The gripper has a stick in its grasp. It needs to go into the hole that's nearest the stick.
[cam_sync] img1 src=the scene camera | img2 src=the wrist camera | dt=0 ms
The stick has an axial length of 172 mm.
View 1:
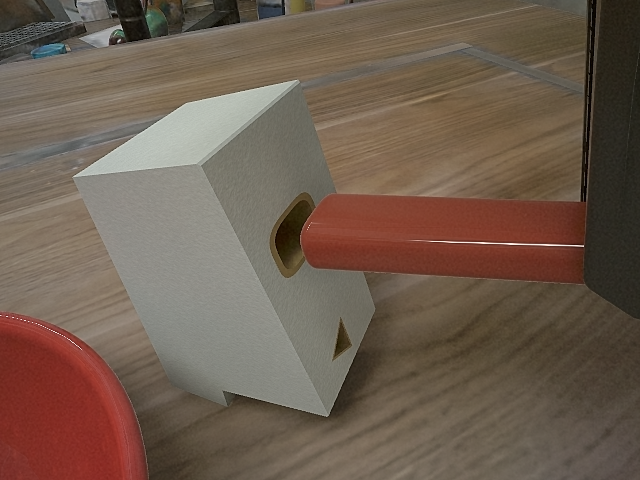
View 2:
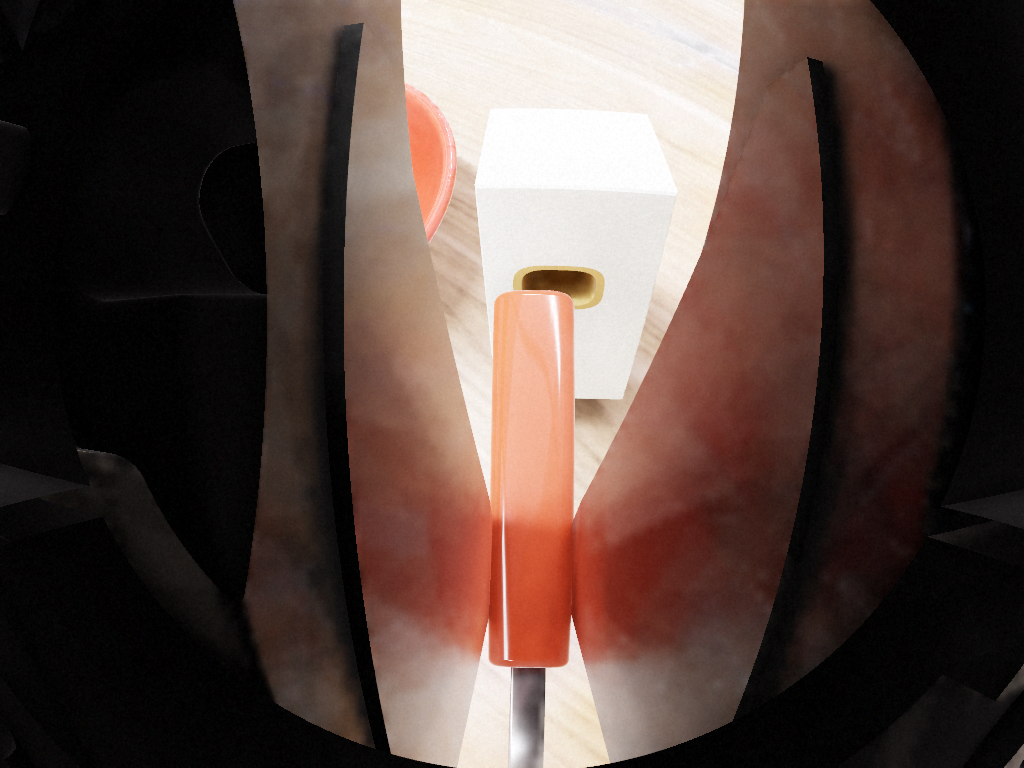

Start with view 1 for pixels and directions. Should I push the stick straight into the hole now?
No. Tilt the stick's rear end 3° toward the top of the picture and 3° nearer to the camera, pivoting on its leading end. Shift the stick 1.1 mm toward the bottom of the picture and 9.4 mm further from the camera. Then guide it straight in.
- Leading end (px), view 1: (312, 229)
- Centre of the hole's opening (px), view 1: (297, 233)
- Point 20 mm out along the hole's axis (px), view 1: (361, 234)
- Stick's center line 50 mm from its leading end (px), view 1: (534, 241)
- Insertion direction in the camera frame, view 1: [-0.86, -0.01, 0.51]
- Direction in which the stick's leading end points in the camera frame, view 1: [-0.89, -0.06, 0.45]
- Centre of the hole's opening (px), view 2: (558, 288)
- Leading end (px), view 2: (533, 299)
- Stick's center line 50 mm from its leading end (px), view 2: (532, 489)
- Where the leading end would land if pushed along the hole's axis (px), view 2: (534, 271)
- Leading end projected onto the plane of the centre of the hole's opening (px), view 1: (277, 229)
